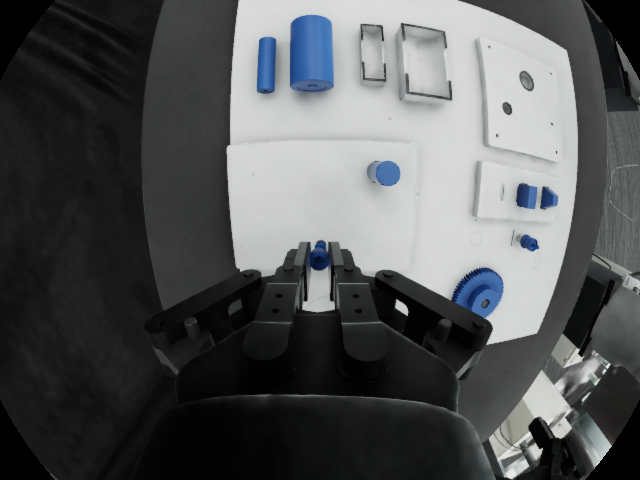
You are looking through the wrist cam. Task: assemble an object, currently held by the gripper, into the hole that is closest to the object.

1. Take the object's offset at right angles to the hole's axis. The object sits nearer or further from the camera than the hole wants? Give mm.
Nearer, 5.7 mm.
